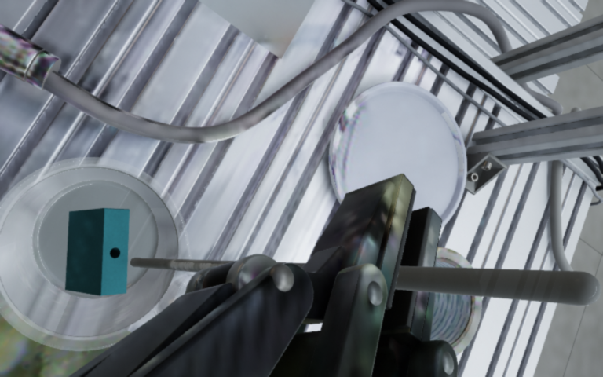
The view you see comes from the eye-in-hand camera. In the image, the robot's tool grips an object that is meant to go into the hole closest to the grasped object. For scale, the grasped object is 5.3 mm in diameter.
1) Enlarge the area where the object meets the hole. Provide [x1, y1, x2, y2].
[90, 210, 190, 310]
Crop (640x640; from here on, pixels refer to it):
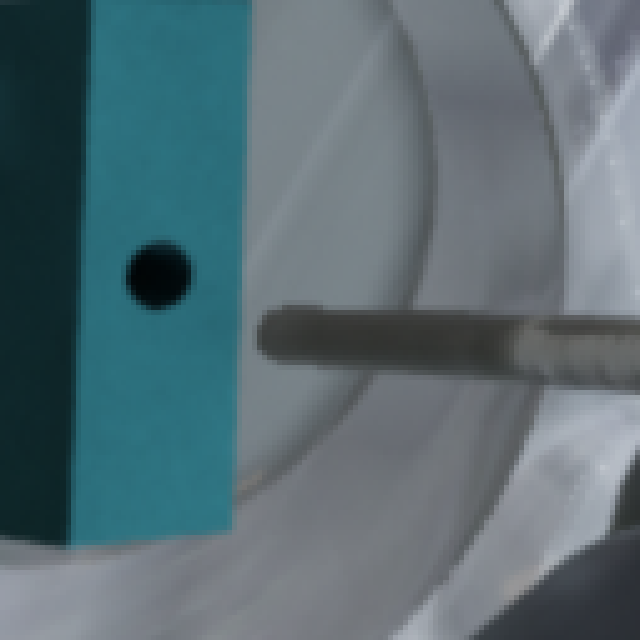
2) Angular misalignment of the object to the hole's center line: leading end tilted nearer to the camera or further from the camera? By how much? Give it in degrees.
Further, 13°
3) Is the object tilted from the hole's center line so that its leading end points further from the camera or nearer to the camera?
Further
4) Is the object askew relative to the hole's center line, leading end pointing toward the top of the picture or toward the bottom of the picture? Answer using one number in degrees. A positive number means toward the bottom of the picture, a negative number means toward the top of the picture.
0
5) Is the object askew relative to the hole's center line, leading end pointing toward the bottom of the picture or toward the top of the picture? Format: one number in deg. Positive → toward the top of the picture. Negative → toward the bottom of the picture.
0
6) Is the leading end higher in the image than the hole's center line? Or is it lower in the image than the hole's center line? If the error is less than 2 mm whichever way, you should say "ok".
Lower
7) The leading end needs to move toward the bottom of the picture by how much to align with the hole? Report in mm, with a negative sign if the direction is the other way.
-4.9
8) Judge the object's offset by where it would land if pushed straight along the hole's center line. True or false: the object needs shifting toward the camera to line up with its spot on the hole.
True
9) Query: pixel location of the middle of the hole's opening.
(159,275)
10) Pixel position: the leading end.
(278,334)
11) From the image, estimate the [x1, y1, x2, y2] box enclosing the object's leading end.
[251, 309, 304, 360]
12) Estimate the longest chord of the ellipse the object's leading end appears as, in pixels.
54 px
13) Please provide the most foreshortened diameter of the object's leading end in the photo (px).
50 px
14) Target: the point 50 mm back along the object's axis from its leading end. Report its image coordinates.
(462,345)
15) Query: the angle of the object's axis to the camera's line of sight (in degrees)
16°
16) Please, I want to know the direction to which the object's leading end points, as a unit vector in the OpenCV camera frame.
[-0.59, 0.11, 0.80]
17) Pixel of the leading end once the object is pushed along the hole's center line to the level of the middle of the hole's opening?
(271,334)
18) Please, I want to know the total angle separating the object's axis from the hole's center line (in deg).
13°
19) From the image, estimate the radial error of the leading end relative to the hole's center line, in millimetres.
12.5 mm
